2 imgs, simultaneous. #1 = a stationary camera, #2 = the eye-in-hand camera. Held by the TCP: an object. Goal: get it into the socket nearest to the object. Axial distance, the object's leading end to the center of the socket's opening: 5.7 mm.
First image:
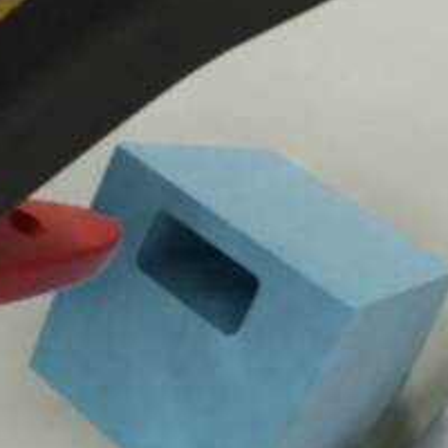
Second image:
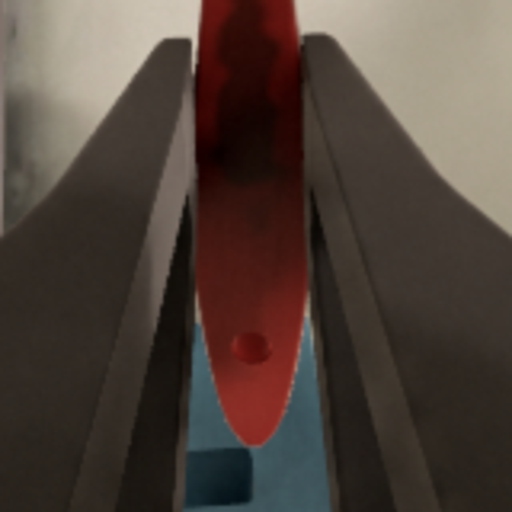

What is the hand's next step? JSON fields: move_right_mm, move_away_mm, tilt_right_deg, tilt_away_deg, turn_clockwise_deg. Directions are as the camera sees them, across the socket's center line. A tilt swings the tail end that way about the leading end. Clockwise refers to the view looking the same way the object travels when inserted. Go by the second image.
{"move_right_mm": -8.0, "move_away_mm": -0.3, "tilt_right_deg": -1, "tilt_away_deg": 3, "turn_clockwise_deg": -7}
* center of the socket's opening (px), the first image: (195, 272)
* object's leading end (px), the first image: (110, 240)
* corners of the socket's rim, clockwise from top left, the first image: (159, 205), (264, 281), (233, 341), (132, 264)
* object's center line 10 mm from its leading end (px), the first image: (47, 243)
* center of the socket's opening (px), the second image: (186, 478)
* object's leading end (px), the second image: (254, 431)
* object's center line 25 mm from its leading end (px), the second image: (251, 252)
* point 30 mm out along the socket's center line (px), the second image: (173, 257)
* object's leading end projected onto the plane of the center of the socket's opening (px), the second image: (255, 471)
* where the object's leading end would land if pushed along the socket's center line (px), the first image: (142, 236)
